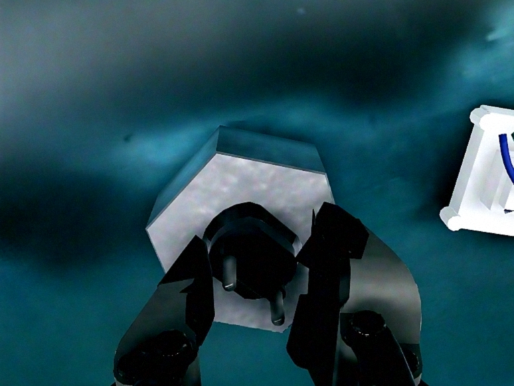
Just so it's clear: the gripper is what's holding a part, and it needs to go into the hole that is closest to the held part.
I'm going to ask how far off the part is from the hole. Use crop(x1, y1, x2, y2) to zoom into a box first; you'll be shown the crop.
crop(130, 130, 340, 340)
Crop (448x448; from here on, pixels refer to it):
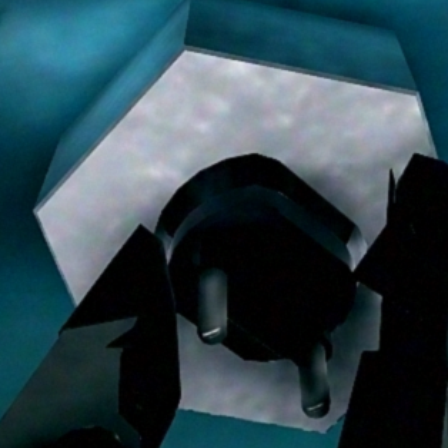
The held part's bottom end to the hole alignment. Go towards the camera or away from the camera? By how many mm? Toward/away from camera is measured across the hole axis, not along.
0.0 mm
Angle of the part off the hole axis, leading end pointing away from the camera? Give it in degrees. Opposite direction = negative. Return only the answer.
-5.3
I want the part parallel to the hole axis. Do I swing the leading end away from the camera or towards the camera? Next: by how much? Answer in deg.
away, 5.3 degrees
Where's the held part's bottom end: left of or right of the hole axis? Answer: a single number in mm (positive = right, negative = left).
0.2
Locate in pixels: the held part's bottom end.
(260, 263)
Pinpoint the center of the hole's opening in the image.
(259, 253)
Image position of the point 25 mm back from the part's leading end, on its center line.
(264, 363)
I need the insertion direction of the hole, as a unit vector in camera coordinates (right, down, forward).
[-0.02, -0.36, 0.93]
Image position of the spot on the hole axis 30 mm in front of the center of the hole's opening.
(261, 355)
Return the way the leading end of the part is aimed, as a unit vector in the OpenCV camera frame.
[-0.03, -0.45, 0.89]
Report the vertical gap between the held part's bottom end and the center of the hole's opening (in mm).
3.3 mm
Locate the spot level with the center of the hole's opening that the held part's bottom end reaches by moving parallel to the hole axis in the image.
(260, 253)
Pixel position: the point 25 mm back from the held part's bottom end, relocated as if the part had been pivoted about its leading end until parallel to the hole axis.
(262, 348)
